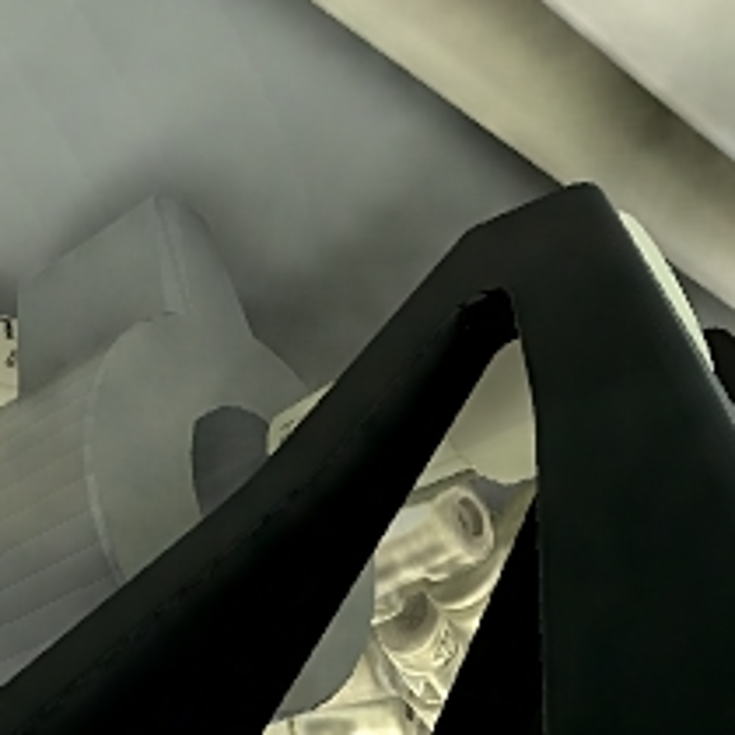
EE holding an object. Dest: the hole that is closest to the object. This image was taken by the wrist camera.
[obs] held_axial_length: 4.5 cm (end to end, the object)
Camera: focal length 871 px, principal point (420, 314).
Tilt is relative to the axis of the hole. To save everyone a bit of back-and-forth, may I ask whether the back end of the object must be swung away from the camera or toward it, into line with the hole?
Away
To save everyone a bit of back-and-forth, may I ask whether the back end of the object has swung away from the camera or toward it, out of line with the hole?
Toward
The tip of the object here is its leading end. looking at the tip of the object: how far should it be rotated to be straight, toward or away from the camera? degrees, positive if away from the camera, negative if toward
-3°
